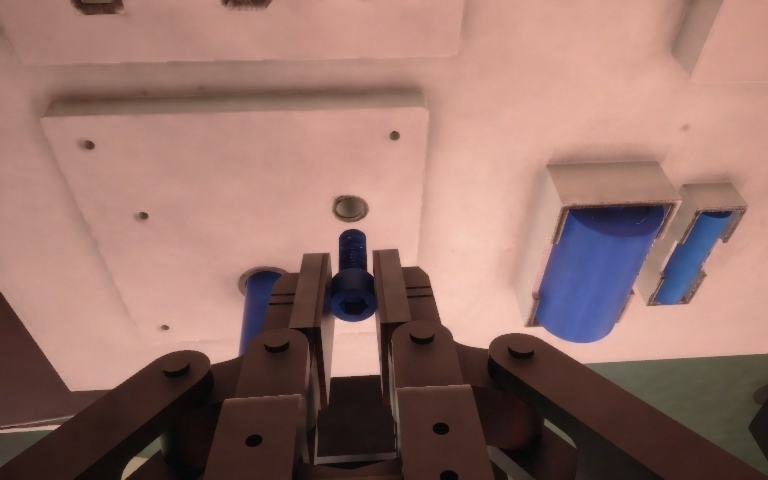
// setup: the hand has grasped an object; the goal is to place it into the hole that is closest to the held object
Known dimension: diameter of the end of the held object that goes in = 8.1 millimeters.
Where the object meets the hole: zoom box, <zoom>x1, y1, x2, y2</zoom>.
<zoom>230, 60, 490, 320</zoom>
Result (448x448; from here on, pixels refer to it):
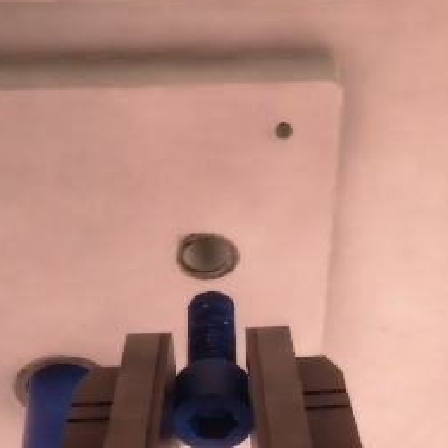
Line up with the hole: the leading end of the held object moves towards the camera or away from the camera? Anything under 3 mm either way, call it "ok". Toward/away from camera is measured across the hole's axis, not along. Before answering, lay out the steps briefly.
Leading end at [211, 307], hole at [206, 256]
Gap along the axis ≈ 23.3 mm
Pushed straight in, it lands at [206, 219]
Its miss has a component of 37.1 px towards the camera
Scale that way ≈ 3.92 px/mm
Offset = 37.1 / 3.92 = 9.5 mm
So: Away
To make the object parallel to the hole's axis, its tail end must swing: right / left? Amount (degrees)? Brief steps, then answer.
Leading end at [211, 307]
20 mm back along its center line: [212, 387]
If it were straight, that would be at [215, 397]
The difference has a component of 2.6 px left
At about 6.35 px/mm, that's 2.6 / 6.35 = 0.4 mm
Its tail end leans asin(0.4 / 20) = 1° that way, so its leading end points right
So: Right, 1 degree
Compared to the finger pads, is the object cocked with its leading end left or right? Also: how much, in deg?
0 degrees
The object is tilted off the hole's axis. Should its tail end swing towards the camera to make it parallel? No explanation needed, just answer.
No
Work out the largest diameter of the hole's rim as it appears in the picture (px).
45 px
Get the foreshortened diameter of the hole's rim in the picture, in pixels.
33 px
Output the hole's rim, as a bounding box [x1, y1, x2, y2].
[183, 239, 228, 273]
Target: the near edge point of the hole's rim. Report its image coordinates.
[205, 239]
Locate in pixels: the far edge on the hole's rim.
[207, 273]
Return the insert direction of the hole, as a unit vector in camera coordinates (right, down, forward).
[-0.07, -0.71, 0.70]
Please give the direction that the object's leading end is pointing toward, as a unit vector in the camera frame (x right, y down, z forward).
[-0.05, -0.63, 0.78]
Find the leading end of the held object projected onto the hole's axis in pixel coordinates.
[210, 345]
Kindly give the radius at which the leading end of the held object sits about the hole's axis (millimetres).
9.5 mm
